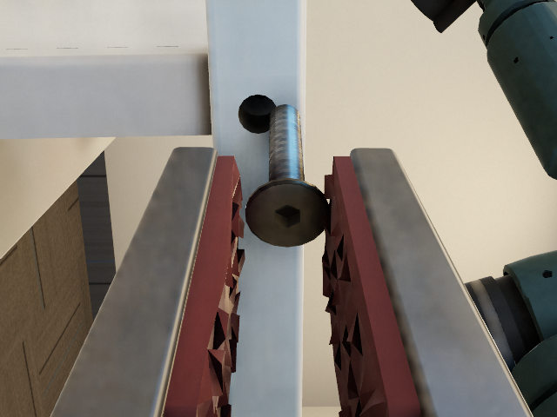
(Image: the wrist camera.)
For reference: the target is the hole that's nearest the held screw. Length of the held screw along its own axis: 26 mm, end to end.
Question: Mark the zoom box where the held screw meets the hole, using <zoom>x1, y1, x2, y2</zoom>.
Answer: <zoom>190, 80, 390, 280</zoom>
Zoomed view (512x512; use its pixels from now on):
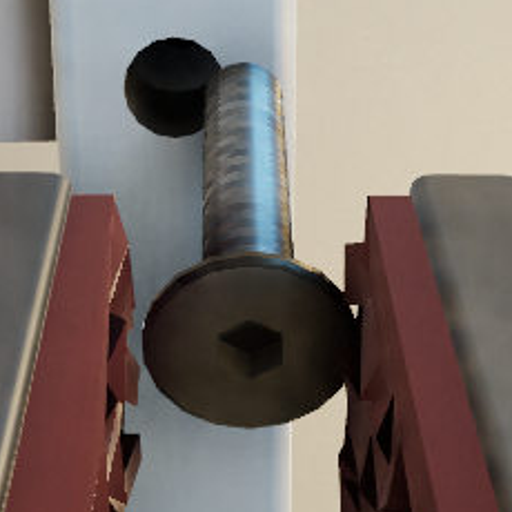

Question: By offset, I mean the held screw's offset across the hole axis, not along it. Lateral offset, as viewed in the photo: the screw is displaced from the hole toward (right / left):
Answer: Right

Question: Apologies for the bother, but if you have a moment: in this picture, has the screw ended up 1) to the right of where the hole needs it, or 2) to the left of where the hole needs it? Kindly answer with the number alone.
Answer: 1

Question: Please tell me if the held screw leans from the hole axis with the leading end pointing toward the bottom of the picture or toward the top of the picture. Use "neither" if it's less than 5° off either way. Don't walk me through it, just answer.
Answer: up

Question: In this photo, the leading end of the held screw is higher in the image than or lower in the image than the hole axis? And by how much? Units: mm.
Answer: higher, 0.3 mm
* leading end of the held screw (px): (243,93)
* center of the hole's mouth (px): (174,88)
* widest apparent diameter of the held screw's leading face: 77 px
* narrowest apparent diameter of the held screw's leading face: 70 px
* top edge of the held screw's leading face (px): (243,57)
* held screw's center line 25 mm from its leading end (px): (249,339)
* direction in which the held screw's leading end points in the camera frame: [0.00, -0.60, 0.80]

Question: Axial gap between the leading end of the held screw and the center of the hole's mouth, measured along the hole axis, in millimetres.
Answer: Unclear when looking along the axis: probably 0 to 7 mm. A look from the side would help.
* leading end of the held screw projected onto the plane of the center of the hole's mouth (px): (242,82)
